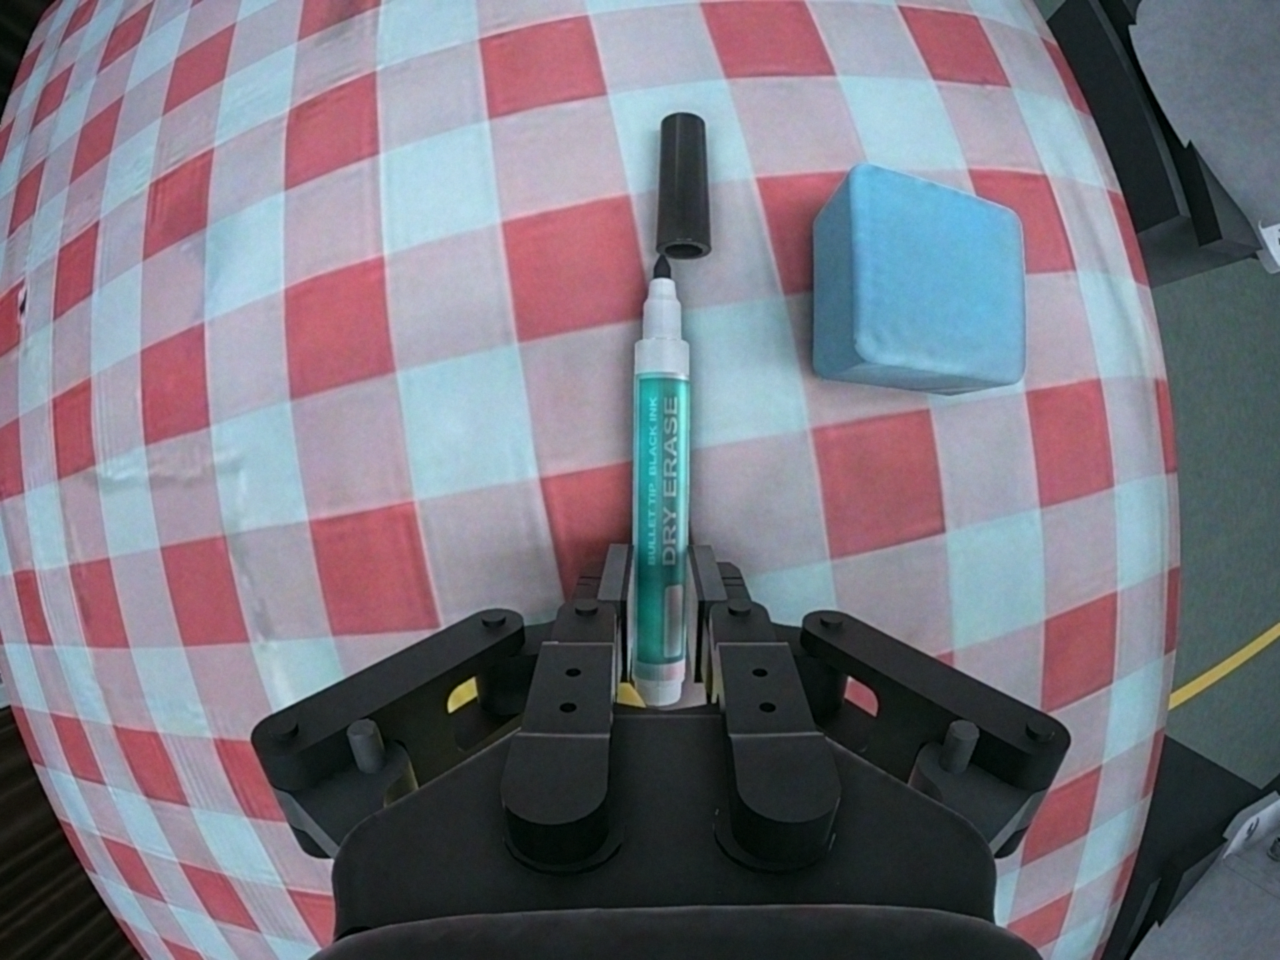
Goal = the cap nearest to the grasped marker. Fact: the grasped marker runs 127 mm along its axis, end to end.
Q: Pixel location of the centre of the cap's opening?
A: [683, 250]
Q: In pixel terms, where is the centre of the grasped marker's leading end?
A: [662, 255]
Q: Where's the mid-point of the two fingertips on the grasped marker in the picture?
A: [660, 587]
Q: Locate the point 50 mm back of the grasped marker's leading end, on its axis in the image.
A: [661, 428]
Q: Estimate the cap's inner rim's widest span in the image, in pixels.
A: 38 px
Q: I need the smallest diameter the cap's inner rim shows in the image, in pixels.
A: 13 px
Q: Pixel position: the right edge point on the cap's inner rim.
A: [703, 251]
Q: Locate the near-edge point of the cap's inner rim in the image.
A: [684, 243]
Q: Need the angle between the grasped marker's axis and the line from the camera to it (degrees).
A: 69°
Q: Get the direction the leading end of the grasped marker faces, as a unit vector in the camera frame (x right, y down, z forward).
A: [0.01, -1.00, -0.03]
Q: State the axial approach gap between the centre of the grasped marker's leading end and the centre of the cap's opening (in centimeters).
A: 0.14 cm
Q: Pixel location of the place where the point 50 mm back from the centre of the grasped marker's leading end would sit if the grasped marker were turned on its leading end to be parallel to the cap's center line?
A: [659, 428]
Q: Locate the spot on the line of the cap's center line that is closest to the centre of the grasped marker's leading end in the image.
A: [683, 255]
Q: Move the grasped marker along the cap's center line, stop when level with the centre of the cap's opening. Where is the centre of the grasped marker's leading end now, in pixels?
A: [662, 250]
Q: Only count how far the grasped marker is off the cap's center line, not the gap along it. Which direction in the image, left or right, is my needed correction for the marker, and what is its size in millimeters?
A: Right, 6.1 mm
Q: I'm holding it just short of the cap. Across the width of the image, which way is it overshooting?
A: To the left.
